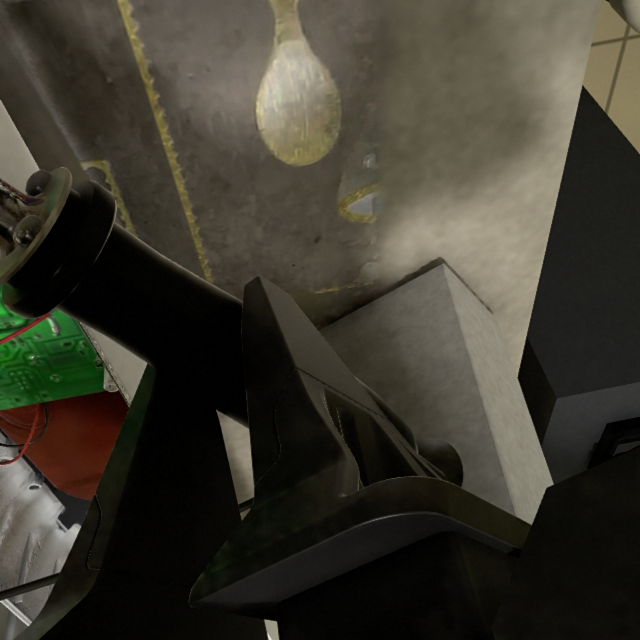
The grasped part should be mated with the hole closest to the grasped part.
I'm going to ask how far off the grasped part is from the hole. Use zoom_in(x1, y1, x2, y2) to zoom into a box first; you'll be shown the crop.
zoom_in(360, 360, 640, 640)
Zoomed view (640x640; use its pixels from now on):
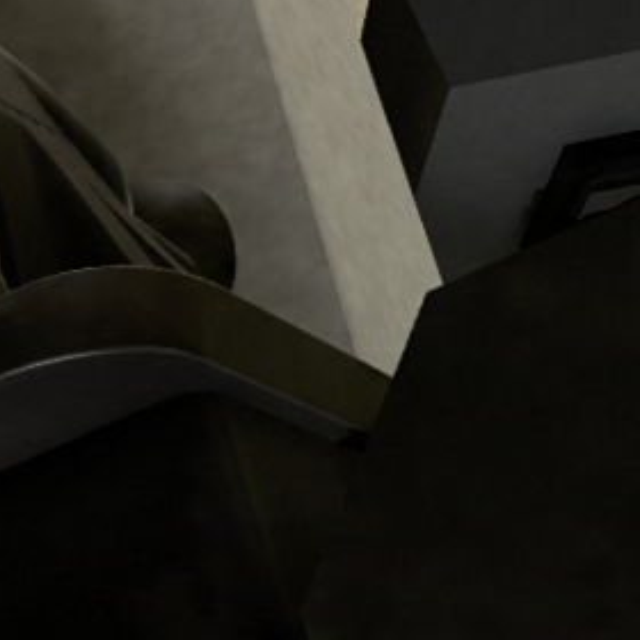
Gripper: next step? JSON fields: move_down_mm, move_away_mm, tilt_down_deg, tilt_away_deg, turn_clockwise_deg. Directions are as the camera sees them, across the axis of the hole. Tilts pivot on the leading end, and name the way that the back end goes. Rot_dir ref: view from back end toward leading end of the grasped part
{"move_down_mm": 0.2, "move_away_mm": 15.5, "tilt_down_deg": 1, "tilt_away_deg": -4, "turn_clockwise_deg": 0}
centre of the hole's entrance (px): [149, 268]
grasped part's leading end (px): [172, 279]
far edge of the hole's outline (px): [82, 229]
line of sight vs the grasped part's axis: 37 degrees
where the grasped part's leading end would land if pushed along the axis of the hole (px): [236, 316]
